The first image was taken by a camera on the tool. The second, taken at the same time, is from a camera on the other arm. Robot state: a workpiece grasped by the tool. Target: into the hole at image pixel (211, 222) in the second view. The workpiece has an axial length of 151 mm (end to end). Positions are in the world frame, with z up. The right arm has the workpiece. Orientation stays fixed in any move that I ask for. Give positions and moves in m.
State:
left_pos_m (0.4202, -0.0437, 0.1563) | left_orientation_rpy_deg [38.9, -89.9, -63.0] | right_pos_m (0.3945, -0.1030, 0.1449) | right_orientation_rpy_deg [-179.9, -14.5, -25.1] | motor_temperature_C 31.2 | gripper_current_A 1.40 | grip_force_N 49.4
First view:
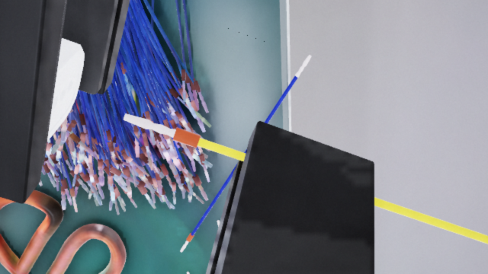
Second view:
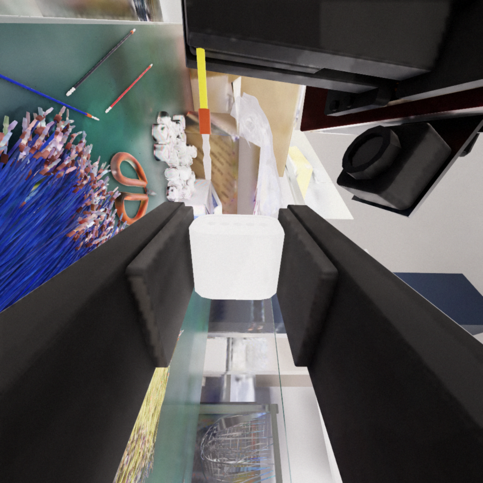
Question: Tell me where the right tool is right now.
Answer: (0.3945, -0.1030, 0.1449)
